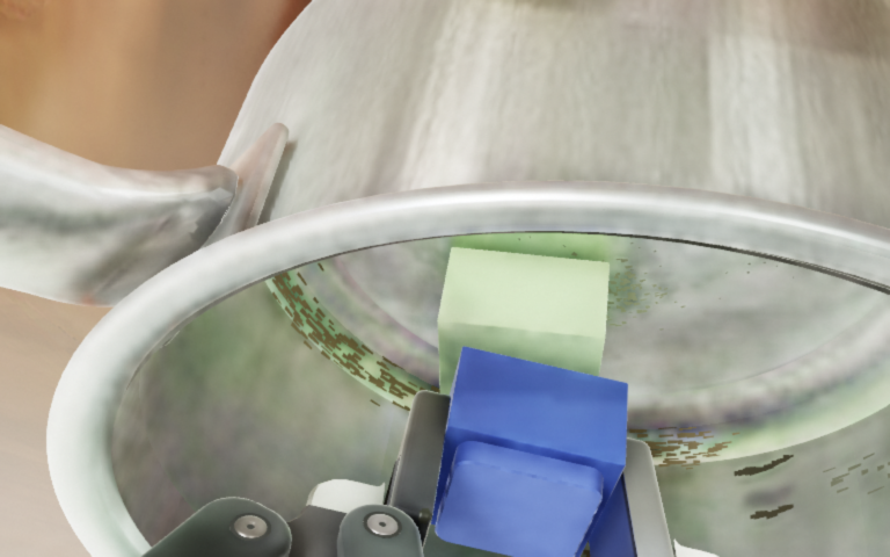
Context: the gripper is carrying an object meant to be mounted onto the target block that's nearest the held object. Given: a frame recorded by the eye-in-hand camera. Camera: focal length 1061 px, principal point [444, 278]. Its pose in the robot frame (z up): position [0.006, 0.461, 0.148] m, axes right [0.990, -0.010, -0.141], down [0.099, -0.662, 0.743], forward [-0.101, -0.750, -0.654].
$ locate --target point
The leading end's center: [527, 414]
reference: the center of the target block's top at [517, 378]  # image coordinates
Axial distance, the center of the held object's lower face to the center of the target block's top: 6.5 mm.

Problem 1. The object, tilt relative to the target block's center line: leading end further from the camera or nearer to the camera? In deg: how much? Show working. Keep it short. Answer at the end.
Leading end at [527, 414]
20 mm back along its center line: [517, 500]
If it were straight, that would be at [517, 505]
The difference has a component of 4.3 px nearer to the camera
At about 2.77 px/mm, that's 4.3 / 2.77 = 1.6 mm
Its tail end leans asin(1.6 / 20) = 5° that way, so its leading end points further from the camera
Answer: Further, 5 degrees

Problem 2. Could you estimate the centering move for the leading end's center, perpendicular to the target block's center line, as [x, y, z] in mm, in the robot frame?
[-2.7, 2.6, 0.0]

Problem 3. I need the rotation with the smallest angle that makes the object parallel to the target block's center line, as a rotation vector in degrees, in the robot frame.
[5, 0, 0]

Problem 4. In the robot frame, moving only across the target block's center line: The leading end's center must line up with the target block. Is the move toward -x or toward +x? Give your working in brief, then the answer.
Move to the right ≈ -2.7 mm, along [1.00, -0.02, 0.00]
Move further from the camera ≈ -2.5 mm, along [-0.02, -1.00, 0.00]
x: -2.7 × 1.0 + -2.5 × -0.02 = -2.7 mm
Answer: -x

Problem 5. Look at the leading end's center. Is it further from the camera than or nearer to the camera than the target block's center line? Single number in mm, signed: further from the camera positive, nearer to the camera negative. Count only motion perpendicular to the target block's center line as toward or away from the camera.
2.5

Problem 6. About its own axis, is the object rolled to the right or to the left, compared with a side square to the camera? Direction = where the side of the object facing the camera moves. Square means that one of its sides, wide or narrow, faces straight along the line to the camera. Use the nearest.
Right

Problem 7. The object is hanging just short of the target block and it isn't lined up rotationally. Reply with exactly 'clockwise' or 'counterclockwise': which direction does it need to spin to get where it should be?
counterclockwise

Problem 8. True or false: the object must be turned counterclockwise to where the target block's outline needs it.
True

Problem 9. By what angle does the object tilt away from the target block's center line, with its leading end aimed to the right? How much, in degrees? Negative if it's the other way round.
1

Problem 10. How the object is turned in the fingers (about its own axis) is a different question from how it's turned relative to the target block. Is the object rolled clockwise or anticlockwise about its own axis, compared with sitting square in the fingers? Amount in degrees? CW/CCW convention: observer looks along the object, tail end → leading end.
Anticlockwise, 1 degree
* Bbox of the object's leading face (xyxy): [436, 344, 628, 477]
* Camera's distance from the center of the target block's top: 21.1 cm
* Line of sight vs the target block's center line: 54 degrees
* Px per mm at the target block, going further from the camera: 3.0
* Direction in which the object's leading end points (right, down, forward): [0.15, -0.69, 0.71]
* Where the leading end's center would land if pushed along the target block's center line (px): [530, 388]
